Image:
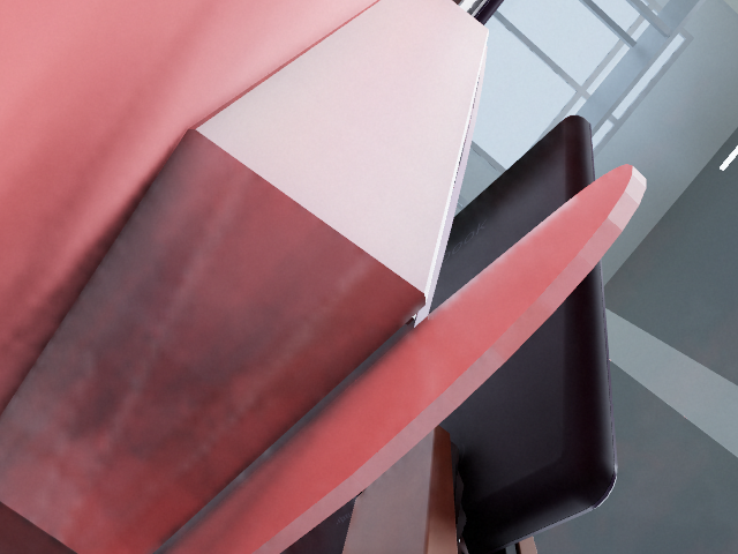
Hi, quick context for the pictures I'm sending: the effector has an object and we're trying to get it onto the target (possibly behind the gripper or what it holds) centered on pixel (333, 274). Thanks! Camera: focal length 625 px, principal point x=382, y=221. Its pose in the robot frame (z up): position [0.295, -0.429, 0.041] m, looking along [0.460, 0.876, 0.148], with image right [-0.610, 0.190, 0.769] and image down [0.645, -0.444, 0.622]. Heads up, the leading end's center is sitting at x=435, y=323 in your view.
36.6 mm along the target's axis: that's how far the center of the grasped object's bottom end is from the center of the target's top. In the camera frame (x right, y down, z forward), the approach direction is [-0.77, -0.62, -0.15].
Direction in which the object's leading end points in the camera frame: [-0.76, -0.62, -0.17]
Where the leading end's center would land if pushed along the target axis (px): x=343, y=250
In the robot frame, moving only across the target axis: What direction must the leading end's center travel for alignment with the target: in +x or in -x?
-x
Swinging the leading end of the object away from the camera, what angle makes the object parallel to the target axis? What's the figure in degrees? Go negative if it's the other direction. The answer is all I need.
1.1
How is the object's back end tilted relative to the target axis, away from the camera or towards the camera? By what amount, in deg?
Away, 1.1°
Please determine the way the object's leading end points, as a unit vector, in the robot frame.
[-0.01, -0.01, -1.00]
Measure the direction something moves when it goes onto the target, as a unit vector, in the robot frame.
[0.00, 0.00, -1.00]
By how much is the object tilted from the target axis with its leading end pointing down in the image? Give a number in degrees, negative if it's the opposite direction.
-0.2
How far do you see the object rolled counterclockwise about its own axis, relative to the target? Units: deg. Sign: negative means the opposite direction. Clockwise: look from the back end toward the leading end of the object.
5.9
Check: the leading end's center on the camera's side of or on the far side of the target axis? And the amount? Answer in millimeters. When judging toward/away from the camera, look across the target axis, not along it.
Can't tell exactly from this view: probably between 11.0 mm to the far side and 21.0 mm to the far side. I'd look again from closer, or from another side.
